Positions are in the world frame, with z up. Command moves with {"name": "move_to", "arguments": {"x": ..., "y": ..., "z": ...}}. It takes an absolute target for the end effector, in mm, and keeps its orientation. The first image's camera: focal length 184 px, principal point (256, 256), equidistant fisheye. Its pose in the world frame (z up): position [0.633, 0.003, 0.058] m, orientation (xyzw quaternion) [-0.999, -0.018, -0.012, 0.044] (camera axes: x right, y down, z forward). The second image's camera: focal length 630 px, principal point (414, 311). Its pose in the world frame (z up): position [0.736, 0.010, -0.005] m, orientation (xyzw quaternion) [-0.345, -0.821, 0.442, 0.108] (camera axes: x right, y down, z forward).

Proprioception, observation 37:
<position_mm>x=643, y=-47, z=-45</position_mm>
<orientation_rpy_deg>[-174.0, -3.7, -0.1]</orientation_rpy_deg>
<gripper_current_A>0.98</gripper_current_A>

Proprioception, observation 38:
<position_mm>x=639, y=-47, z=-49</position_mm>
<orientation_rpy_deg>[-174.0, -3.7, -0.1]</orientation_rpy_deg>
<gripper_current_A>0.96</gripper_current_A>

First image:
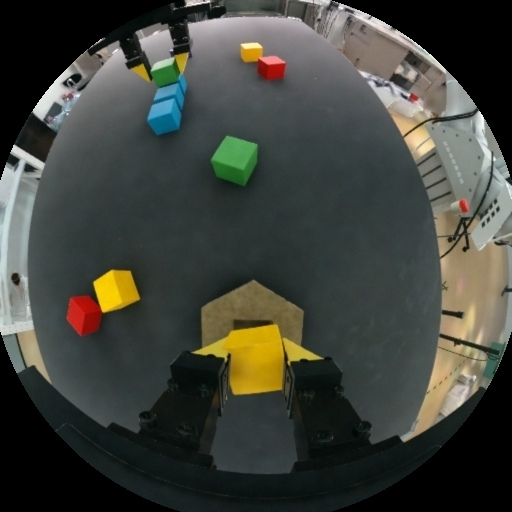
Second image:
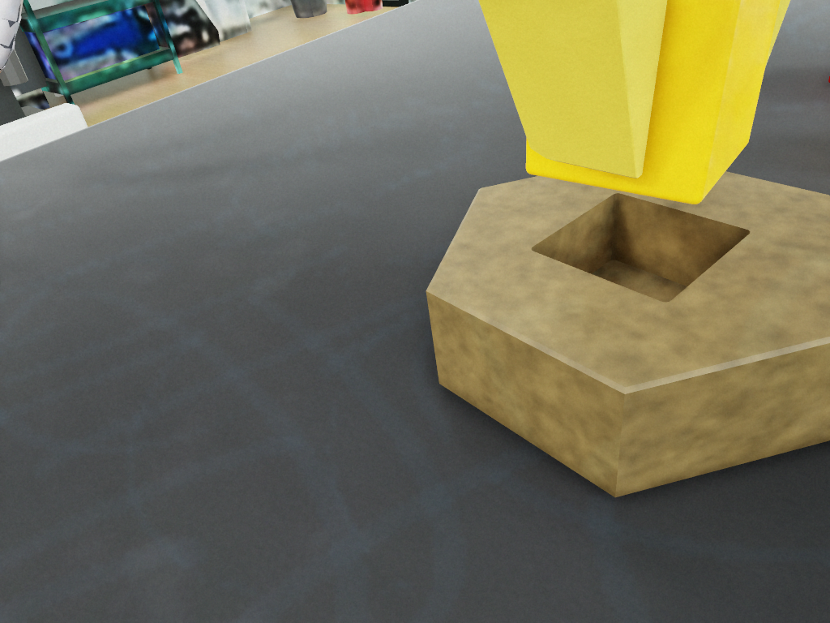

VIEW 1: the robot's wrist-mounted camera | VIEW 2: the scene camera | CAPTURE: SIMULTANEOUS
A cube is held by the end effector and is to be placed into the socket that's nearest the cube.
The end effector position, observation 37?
x=643, y=-47, z=-45

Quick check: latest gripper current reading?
0.96 A

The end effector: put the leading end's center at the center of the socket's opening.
{"name": "move_to", "arguments": {"x": 635, "y": -48, "z": -68}}
